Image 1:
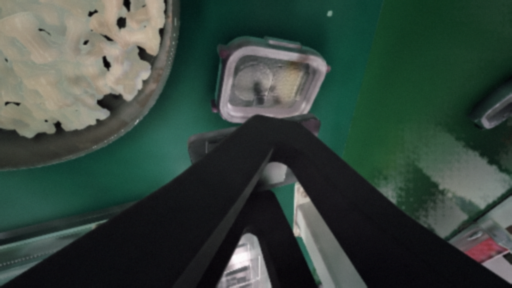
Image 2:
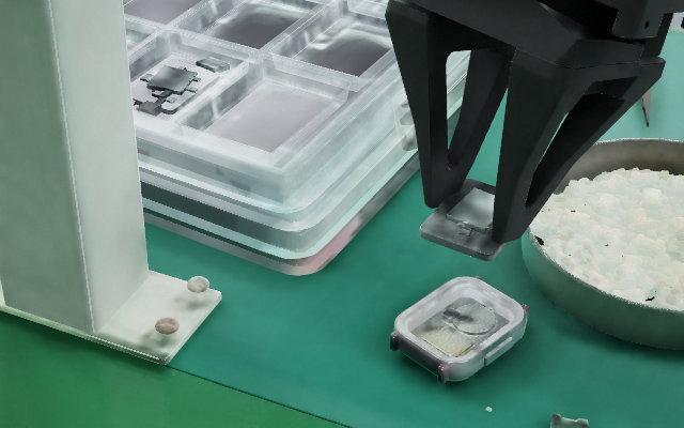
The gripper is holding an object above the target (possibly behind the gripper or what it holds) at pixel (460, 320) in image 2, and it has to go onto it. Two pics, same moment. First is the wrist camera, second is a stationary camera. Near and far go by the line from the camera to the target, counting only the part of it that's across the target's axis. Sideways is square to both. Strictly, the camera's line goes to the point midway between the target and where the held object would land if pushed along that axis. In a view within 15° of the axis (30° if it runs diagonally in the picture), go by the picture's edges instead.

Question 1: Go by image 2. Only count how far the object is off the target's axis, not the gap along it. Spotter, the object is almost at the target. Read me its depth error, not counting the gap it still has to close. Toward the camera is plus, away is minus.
-16.9 mm

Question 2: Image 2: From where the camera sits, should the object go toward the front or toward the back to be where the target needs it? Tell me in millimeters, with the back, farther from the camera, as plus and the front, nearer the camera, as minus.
-16.9 mm

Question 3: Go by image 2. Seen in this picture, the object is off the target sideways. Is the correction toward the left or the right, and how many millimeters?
Toward the left, 3.1 mm

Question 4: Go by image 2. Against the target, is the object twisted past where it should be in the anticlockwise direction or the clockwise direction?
anticlockwise

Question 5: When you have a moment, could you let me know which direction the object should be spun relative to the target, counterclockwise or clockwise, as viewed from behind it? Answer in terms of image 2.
Clockwise

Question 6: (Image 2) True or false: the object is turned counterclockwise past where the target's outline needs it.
True
